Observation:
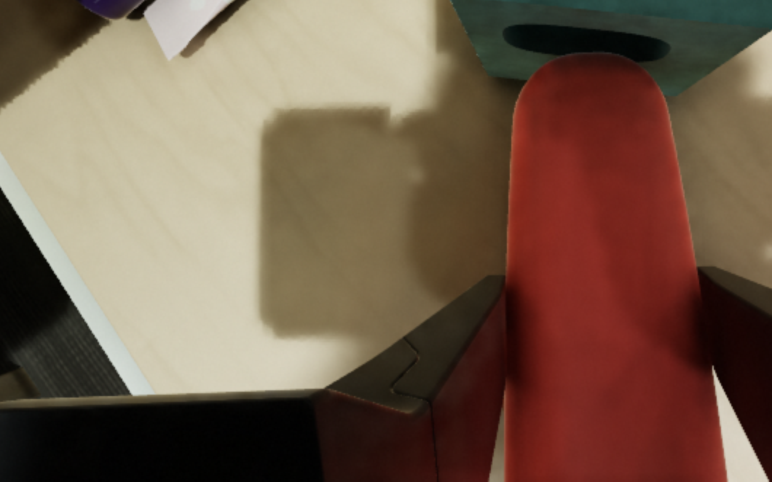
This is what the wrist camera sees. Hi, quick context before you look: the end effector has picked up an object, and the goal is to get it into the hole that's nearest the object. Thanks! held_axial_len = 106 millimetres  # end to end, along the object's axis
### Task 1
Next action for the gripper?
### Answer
Swing the object's back end 9° left and 7° away from the camera, pivoting on its leading end. Shift the object 7 mm toward the camera. Then push it straight in.
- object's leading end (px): (585, 58)
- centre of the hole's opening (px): (584, 44)
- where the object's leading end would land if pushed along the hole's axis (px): (585, 54)
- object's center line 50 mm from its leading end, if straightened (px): (562, 278)
